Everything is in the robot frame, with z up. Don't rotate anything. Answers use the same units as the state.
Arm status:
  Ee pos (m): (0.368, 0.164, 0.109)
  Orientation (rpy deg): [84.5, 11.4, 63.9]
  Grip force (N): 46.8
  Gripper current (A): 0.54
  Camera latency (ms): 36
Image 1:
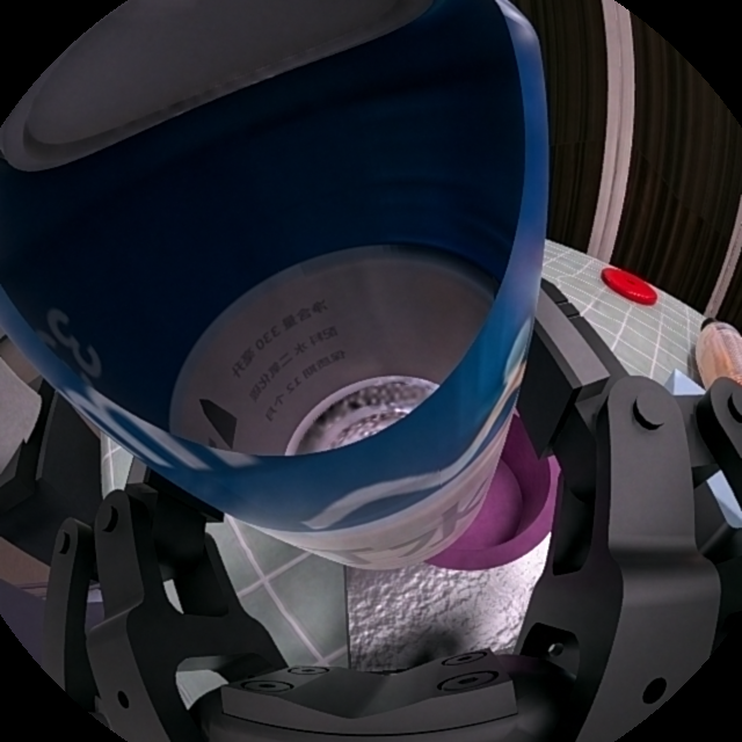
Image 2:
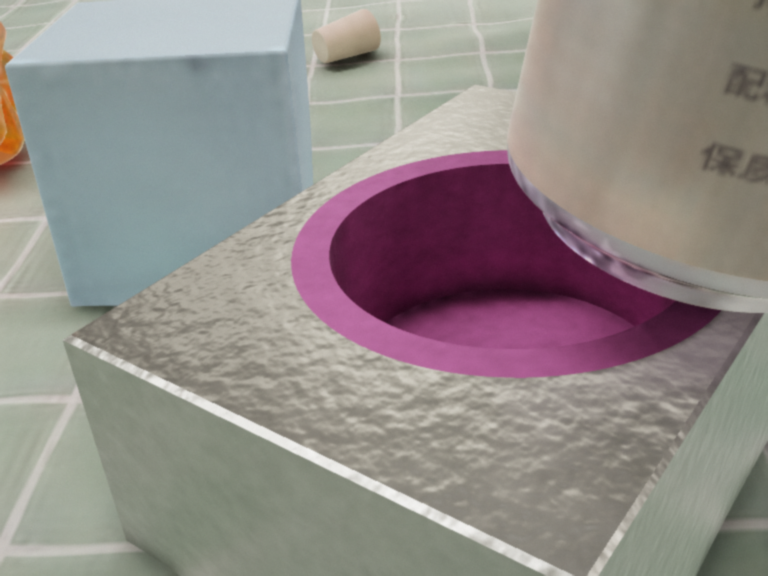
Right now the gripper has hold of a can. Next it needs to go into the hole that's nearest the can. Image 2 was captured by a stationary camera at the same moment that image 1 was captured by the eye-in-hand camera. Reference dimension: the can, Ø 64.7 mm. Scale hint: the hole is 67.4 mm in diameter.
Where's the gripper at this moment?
(0.368, 0.164, 0.109)
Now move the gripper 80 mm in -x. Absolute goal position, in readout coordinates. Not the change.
(0.288, 0.164, 0.109)
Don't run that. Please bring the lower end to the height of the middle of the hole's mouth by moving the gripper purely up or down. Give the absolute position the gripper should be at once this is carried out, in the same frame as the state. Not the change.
(0.368, 0.164, 0.101)
